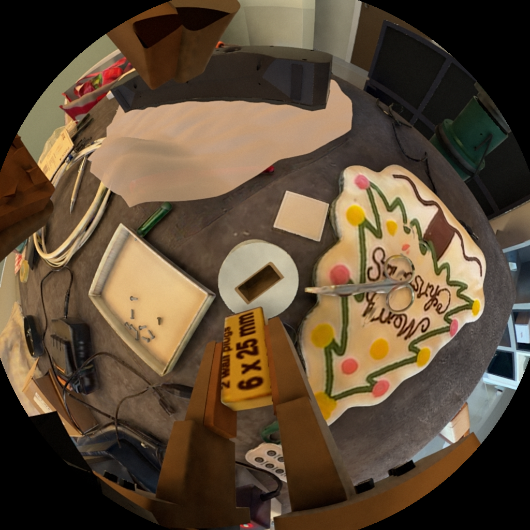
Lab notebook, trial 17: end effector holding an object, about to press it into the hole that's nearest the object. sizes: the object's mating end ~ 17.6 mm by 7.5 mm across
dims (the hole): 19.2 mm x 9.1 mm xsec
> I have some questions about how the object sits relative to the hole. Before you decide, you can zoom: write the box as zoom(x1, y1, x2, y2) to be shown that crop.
zoom(130, 220, 350, 440)
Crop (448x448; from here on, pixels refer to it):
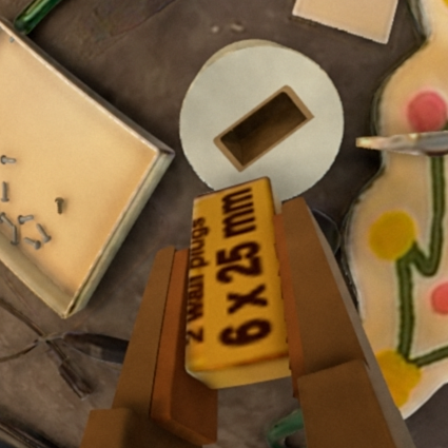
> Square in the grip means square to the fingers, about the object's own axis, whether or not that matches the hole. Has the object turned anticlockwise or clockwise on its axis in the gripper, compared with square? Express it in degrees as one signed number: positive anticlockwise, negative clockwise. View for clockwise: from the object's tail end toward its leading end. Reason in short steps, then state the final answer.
Across its leading end, its midline runs from [199, 206] to [275, 184]
Square in the fingers, that would run from [202, 209] to [273, 181]
So it's rolled about 7° clockwise
=> -7
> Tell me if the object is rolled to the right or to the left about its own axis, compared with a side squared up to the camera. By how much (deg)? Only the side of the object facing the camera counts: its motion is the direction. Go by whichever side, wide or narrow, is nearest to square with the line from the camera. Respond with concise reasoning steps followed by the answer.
Across its leading end, its midline runs from [199, 206] to [275, 184]
Square to the camera, that would run from [196, 196] to [277, 194]
So it's rolled about 19° to the left
=> 19° left
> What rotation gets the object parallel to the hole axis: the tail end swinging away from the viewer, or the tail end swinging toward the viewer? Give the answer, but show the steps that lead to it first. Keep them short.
If it were straight, the object would be seen about 25° from end-on
It's seen about 40° from end-on
Its tail end leans 40 - 25 = 15° away from the viewer, so its leading end points toward the viewer
=> Toward
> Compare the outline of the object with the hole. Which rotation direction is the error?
Clockwise
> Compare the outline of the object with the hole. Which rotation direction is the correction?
Counterclockwise
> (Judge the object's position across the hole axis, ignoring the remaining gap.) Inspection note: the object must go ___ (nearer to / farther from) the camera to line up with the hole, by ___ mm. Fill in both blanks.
Nearer to, 11.6 mm
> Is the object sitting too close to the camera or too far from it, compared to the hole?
Too far
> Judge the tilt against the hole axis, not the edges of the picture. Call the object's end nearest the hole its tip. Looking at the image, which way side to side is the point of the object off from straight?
Right
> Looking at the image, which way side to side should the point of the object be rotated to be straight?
Left
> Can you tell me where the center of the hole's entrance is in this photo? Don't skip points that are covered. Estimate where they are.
[263, 128]
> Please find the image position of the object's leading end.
[236, 196]
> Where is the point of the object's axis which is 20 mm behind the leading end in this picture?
[239, 266]
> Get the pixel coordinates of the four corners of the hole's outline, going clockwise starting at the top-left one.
[218, 138], [284, 88], [307, 118], [242, 167]
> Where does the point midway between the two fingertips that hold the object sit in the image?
[242, 252]
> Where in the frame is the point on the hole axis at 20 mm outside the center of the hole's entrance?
[272, 157]
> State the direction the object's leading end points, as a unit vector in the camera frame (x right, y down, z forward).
[-0.10, -0.42, 0.90]
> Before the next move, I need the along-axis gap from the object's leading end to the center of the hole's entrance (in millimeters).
9.4
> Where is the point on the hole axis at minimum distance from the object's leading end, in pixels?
[266, 140]
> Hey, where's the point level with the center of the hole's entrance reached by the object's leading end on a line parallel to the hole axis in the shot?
[236, 179]
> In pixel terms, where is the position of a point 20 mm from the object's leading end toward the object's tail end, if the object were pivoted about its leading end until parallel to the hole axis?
[239, 244]
